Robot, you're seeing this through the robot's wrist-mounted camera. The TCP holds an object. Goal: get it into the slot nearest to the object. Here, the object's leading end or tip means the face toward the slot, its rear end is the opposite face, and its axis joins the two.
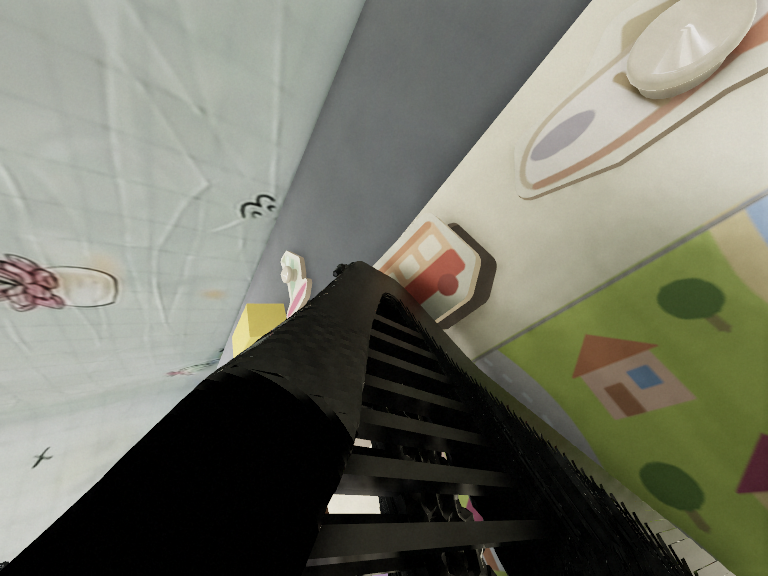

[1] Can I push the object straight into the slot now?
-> Not yet. Tilt the object's rear end 8° further from the camera, pivoting on its leading end. Then push it straight in.

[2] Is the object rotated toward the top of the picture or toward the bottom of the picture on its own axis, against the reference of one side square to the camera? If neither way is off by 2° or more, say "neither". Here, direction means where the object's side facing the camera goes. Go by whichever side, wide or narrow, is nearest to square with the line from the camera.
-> up

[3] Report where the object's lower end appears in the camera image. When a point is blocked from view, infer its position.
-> x=390, y=306

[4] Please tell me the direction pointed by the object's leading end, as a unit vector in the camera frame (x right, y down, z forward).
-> [0.64, 0.07, 0.76]

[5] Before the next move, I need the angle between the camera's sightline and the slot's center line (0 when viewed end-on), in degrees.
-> 41

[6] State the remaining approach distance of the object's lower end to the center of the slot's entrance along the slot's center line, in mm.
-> 10.5 mm

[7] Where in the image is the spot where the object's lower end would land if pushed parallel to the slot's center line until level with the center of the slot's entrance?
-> x=411, y=306
